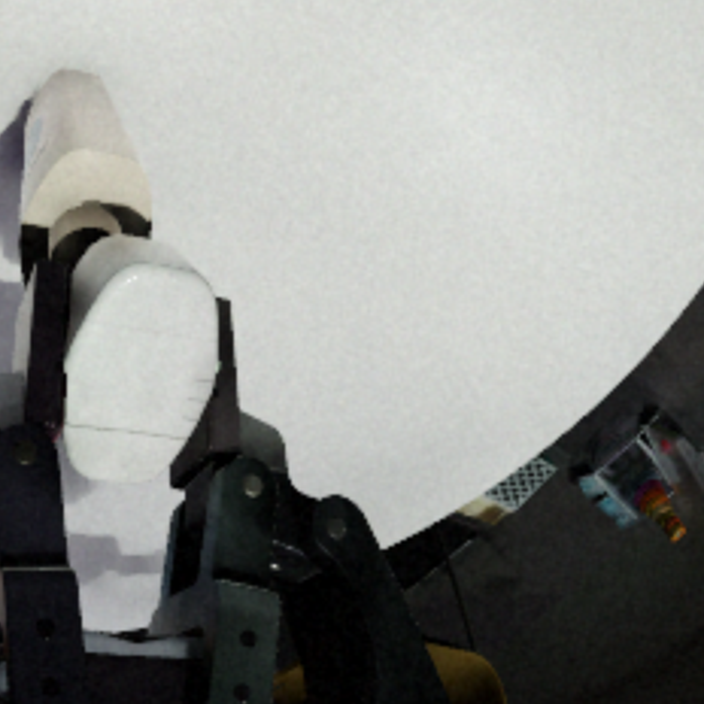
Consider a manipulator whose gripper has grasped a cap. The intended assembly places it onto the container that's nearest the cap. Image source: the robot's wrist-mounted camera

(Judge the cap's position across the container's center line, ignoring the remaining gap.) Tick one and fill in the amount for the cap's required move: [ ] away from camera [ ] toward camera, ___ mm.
Toward camera, 10.3 mm
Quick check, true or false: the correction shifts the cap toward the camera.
True
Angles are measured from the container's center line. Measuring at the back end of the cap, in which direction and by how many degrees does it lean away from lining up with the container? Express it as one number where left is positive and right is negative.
-5.1°
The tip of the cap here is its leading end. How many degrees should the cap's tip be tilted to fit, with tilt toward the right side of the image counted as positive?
5.1°
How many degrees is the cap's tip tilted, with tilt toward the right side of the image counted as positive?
-5.1°
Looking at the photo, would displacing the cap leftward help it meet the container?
Yes
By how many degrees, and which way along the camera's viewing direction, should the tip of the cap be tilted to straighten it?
10.6° toward the camera
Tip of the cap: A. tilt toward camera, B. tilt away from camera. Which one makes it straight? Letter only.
A
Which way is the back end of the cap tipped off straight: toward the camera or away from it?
The back end is tipped toward the camera.
